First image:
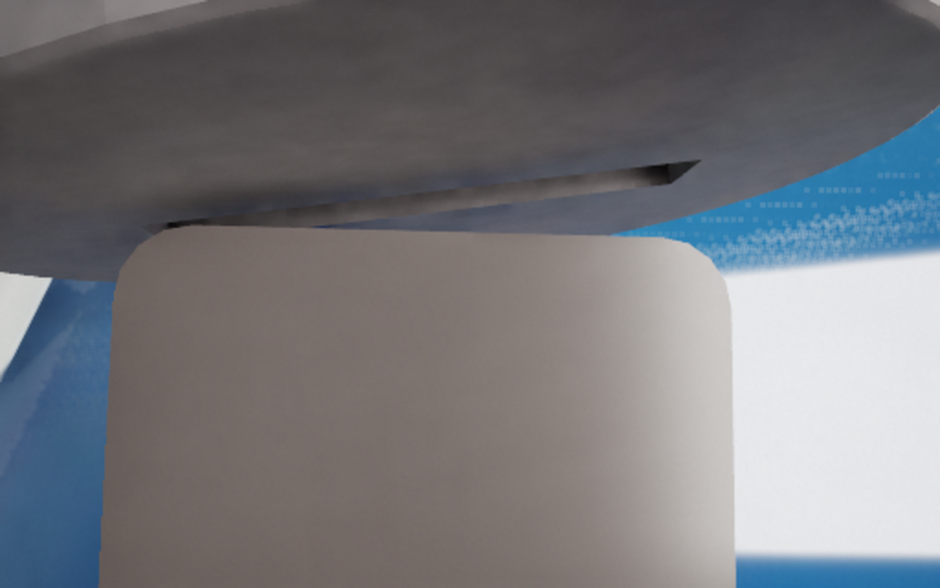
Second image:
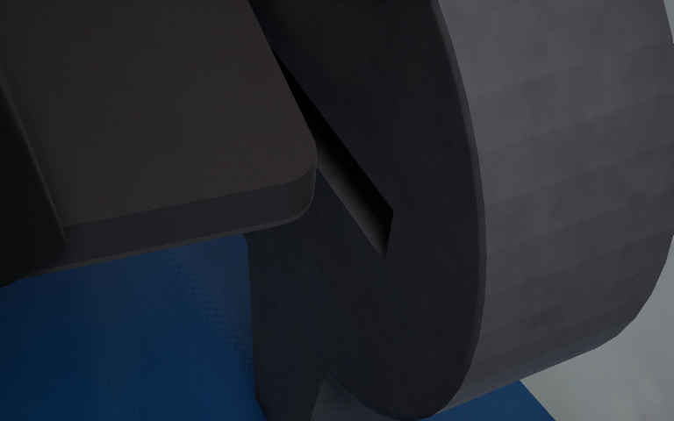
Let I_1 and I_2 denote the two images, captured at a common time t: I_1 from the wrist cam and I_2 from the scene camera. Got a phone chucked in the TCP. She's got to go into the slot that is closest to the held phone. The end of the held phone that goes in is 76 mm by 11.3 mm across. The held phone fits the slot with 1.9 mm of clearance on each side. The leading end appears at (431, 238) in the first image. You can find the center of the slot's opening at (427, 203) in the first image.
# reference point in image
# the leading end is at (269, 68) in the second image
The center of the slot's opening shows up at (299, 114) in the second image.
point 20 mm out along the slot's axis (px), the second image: (215, 138)
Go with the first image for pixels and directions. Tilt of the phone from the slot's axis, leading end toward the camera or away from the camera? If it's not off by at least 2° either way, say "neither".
neither
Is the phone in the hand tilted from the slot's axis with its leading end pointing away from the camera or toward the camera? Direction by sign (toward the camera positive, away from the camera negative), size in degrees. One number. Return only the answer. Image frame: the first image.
1
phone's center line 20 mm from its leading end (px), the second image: (175, 83)
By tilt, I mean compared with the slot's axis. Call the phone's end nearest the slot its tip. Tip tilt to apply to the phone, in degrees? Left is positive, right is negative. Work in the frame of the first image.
+8°
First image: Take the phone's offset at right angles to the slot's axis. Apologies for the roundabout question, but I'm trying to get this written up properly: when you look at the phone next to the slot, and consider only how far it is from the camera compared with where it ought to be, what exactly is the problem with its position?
It's too close to the camera
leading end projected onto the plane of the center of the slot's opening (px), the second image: (302, 59)
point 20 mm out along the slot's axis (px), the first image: (444, 336)
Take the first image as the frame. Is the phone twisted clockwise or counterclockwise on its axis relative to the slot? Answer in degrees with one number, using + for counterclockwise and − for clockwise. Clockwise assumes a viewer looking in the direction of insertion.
-1
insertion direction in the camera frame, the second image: [0.88, -0.28, 0.38]
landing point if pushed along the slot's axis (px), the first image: (423, 180)
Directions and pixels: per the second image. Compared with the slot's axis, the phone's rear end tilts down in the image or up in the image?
up
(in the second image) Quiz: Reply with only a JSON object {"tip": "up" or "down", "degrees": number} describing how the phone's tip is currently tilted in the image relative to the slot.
{"tip": "down", "degrees": 5}
